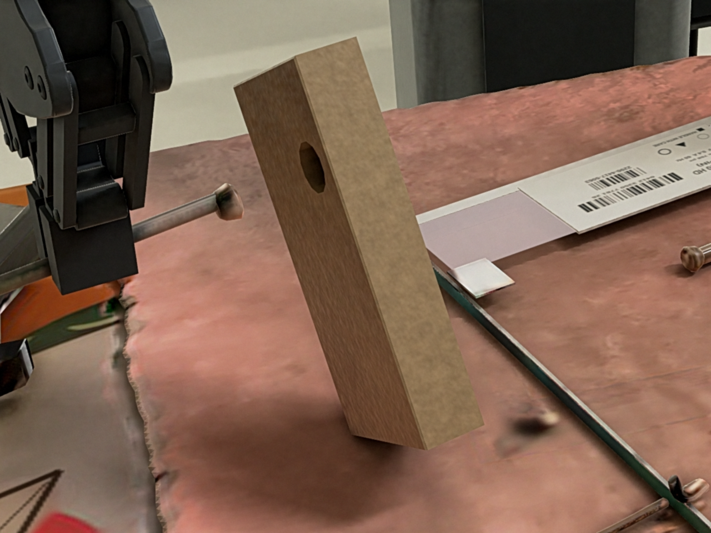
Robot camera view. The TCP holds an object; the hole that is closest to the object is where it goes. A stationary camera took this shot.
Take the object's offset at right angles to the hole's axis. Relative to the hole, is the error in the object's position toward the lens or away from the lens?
Away from the lens
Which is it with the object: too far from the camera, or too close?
Too far from the camera, 7.6 mm.
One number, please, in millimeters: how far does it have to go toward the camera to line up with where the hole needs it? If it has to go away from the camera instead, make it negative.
+7.6 mm
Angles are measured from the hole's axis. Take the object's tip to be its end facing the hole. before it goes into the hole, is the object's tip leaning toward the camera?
yes
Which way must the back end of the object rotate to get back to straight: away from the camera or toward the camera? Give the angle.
Toward the camera, 4.3°
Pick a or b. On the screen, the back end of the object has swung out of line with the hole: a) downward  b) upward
a
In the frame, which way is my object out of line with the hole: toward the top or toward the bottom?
bottom
